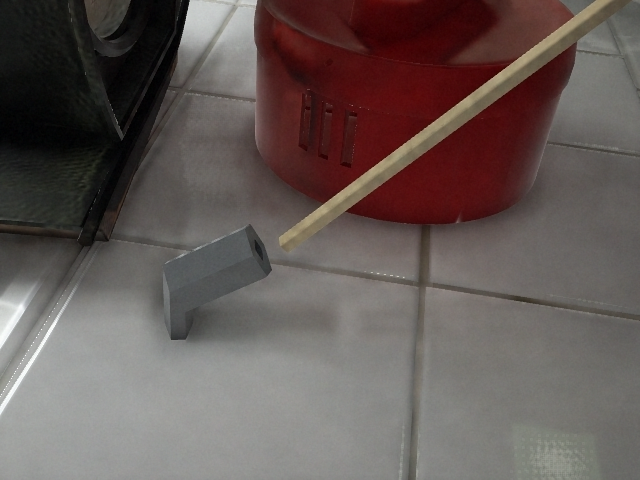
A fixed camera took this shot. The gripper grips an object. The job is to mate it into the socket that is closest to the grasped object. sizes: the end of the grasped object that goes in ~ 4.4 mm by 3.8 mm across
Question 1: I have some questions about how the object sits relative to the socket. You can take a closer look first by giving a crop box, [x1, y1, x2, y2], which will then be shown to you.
[200, 120, 390, 310]
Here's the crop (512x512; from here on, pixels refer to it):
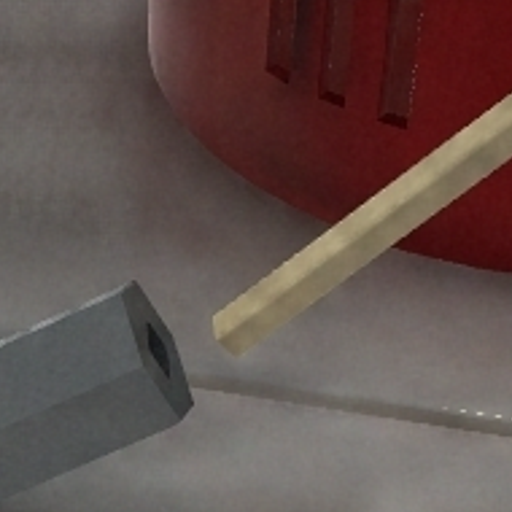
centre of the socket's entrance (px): (158, 350)
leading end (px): (225, 337)
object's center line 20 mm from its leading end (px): (373, 227)
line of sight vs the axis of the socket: 75.8°
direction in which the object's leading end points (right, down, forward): [-0.76, 0.56, 0.32]
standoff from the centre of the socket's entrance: 7 mm
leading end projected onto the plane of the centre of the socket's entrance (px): (166, 362)
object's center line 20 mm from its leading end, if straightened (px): (399, 261)
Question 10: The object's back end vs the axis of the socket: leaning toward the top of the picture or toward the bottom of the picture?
up
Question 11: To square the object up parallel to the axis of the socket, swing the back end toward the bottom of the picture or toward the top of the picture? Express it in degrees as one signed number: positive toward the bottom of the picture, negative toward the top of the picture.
12.1
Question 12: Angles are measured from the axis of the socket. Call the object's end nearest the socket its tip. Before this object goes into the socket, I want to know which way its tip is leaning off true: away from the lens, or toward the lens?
Away from the lens
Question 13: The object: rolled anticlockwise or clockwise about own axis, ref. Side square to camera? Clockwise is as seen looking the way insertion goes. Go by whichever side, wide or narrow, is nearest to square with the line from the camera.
anticlockwise
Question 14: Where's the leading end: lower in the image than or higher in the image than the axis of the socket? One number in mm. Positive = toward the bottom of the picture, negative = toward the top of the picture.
2
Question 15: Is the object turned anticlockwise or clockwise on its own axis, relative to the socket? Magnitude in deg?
Hard to tell from this view: somewhere between 21.0° clockwise and 9.0° anticlockwise. I'd look again from closer, or from another side.
